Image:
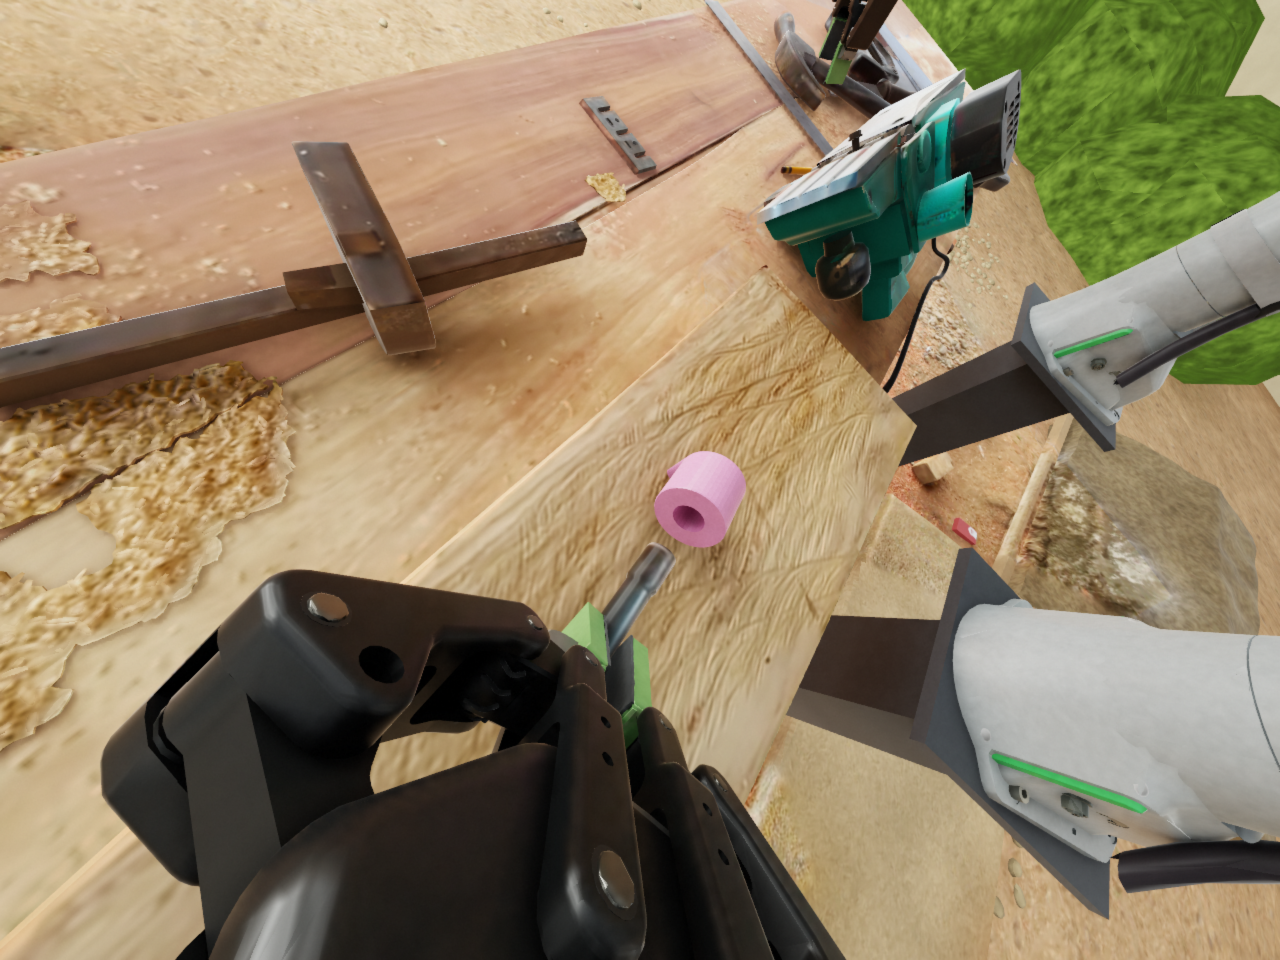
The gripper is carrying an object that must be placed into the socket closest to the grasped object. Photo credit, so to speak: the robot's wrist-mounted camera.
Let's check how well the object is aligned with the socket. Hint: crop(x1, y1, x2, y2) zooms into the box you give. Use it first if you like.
crop(550, 470, 760, 680)
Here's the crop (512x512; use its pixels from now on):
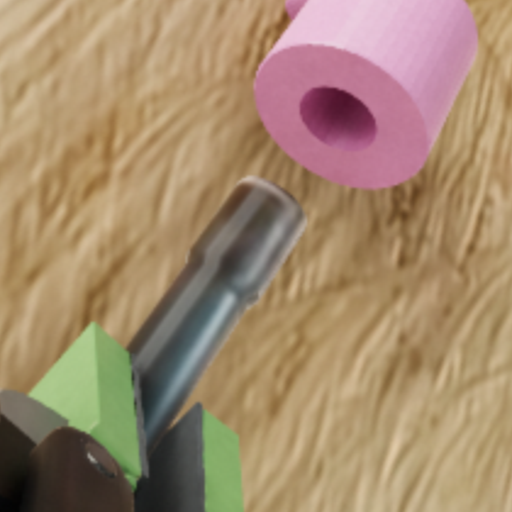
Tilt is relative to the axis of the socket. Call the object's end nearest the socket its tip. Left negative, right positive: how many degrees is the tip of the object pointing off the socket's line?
2°
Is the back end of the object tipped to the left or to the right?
left
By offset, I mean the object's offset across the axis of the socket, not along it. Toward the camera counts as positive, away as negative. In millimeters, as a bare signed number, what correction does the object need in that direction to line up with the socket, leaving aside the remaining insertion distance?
8.4
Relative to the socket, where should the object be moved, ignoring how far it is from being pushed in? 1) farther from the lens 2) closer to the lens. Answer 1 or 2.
2
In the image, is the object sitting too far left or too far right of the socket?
Left
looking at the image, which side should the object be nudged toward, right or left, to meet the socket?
right
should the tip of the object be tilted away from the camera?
yes
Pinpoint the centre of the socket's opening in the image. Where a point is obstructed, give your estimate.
(337, 119)
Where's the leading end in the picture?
(273, 202)
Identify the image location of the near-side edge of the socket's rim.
(352, 94)
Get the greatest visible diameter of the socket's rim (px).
85 px
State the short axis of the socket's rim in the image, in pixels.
56 px
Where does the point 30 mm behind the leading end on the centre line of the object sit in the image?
(178, 340)
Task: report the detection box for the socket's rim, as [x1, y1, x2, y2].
[299, 86, 376, 151]
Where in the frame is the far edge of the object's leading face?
(264, 217)
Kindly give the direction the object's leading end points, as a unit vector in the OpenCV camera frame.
[0.54, -0.64, 0.54]
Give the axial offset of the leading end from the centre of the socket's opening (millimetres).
17.7 mm
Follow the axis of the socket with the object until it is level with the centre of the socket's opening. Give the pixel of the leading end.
(312, 138)
